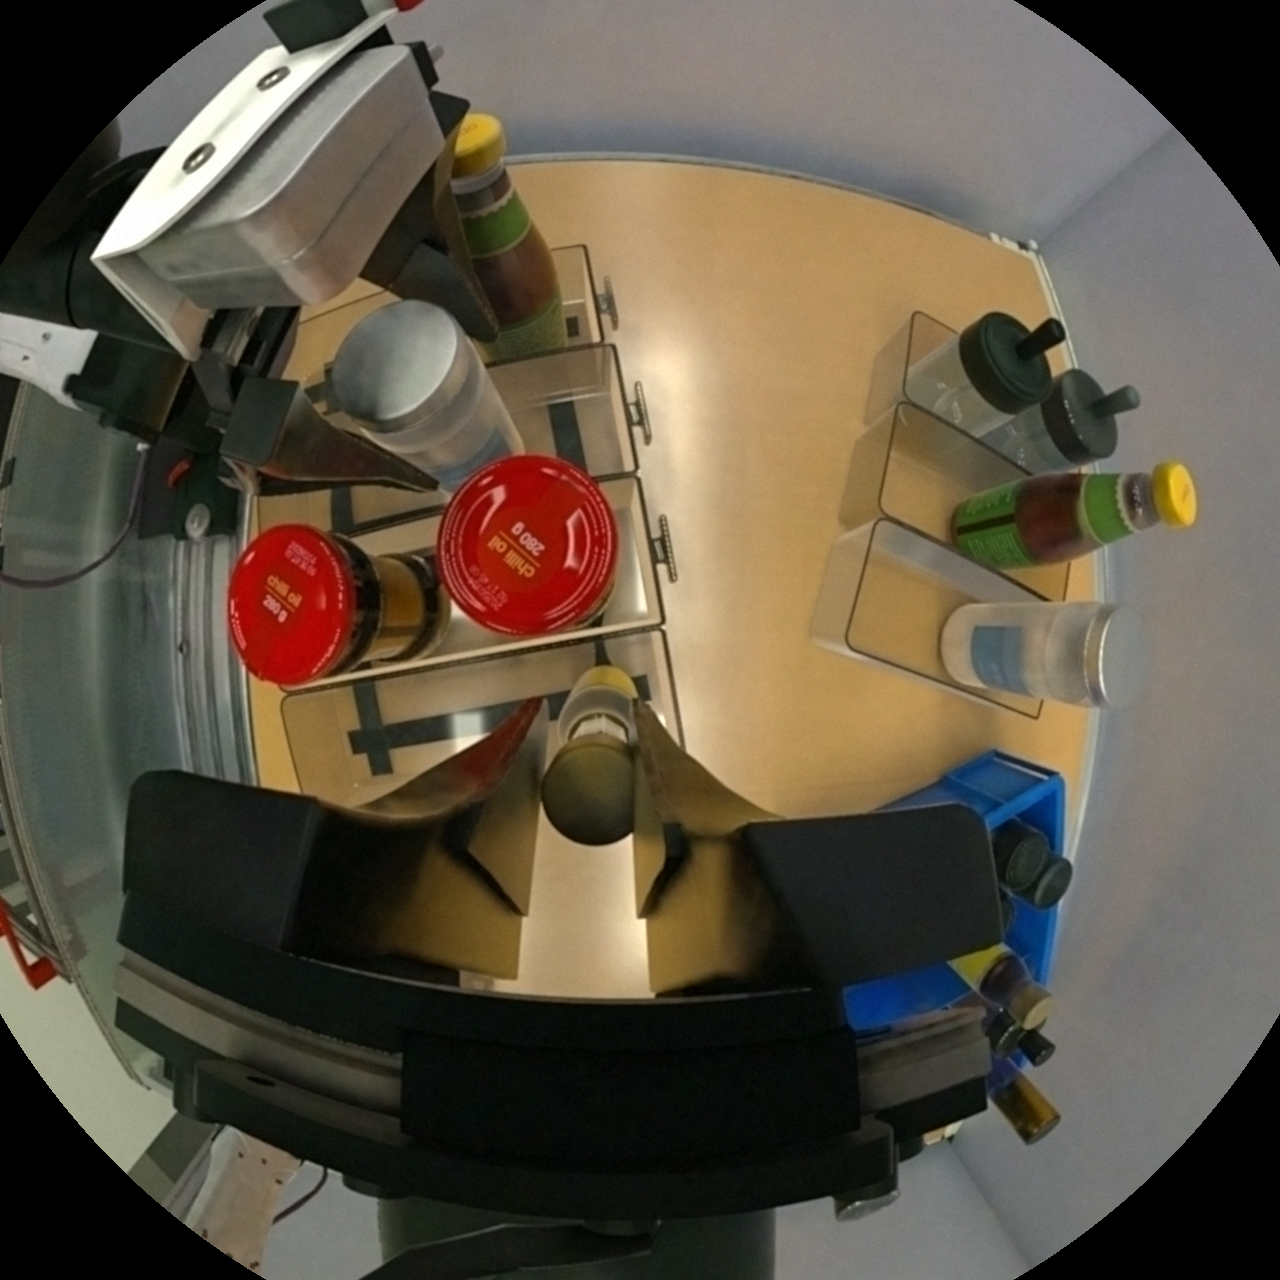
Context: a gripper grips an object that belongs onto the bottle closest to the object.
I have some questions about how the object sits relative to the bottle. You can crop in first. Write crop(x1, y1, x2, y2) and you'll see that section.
crop(500, 660, 680, 840)
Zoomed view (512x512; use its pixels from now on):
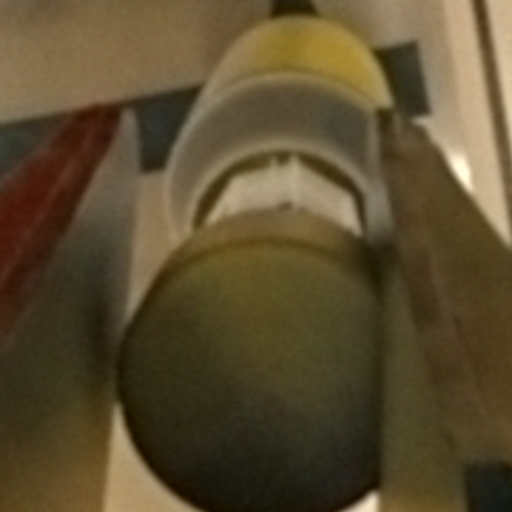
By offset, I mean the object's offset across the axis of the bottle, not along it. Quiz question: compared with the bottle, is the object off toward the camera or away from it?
Toward it
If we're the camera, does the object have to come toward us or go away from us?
away from us
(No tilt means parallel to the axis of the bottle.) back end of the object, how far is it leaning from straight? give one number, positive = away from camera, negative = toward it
-4°
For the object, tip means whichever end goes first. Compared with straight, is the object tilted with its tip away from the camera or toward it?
It's tilted with its tip away from the camera.
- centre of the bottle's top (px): [280, 273]
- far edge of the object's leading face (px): [263, 467]
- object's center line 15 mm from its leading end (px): [270, 379]
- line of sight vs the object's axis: 14°
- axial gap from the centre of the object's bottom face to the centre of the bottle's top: 31.2 mm
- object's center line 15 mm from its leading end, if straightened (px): [270, 391]
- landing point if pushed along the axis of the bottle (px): [283, 260]
